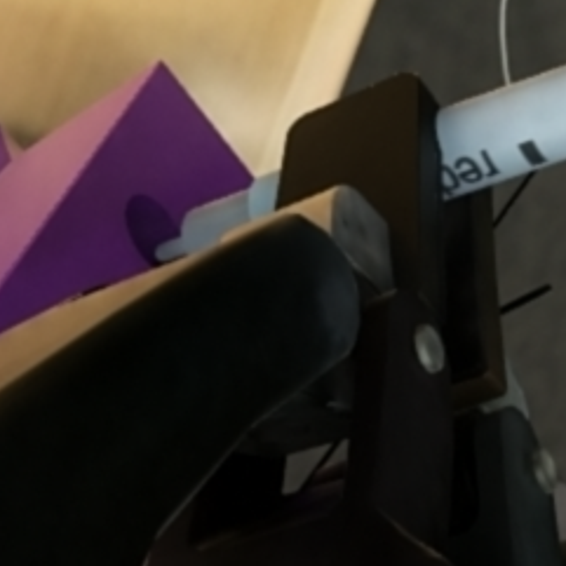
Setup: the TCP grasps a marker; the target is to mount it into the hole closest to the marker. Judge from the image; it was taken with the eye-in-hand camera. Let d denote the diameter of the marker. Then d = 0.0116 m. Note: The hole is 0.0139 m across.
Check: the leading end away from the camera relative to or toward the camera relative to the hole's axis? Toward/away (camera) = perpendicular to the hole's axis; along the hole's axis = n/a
toward

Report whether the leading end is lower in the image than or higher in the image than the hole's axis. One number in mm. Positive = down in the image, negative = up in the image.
3

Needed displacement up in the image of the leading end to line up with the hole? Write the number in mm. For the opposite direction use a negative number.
3

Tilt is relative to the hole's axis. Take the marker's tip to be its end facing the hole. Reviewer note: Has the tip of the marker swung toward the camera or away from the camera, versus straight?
The tip has swung 11° away from the camera.

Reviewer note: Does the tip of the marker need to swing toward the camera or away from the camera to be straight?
The tip needs to swing 11° toward the camera.

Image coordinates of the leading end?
(157, 254)

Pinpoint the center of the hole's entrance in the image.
(155, 233)

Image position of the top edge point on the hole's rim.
(133, 195)

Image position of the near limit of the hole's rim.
(134, 246)

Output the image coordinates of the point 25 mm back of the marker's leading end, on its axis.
(287, 209)

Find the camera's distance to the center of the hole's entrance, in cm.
17.1 cm

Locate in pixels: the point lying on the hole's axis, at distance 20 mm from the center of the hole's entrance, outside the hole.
(255, 170)

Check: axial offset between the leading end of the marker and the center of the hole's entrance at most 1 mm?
yes

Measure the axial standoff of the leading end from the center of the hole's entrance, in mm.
0

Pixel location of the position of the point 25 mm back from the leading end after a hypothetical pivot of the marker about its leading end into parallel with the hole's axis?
(286, 174)

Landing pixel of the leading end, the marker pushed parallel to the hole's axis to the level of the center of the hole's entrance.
(156, 255)
